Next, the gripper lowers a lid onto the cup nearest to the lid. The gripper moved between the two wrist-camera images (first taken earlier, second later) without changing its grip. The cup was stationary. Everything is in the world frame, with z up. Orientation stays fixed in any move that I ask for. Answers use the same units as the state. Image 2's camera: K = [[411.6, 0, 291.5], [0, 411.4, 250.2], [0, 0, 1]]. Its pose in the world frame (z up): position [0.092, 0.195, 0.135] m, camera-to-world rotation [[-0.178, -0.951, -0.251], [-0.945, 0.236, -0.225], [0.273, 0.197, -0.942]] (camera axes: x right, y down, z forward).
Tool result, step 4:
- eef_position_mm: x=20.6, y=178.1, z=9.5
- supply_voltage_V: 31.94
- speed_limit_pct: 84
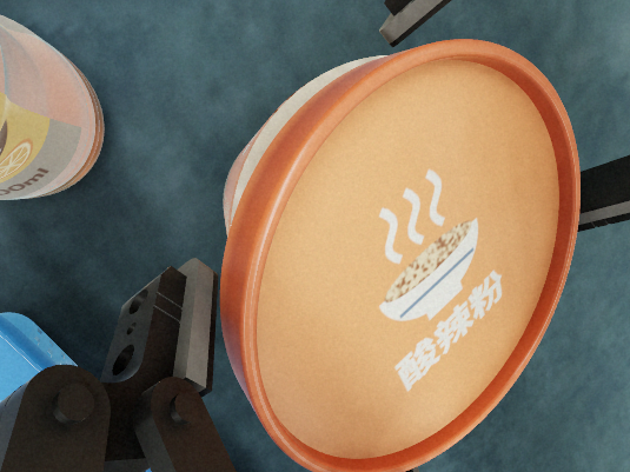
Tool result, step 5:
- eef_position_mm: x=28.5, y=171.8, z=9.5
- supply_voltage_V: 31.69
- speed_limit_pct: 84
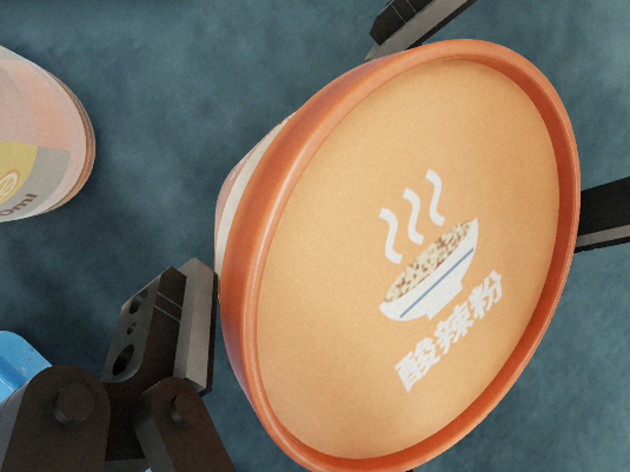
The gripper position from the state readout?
x=28.5, y=171.8, z=9.5

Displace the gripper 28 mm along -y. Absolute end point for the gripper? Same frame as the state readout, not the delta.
x=28.5, y=143.8, z=9.5
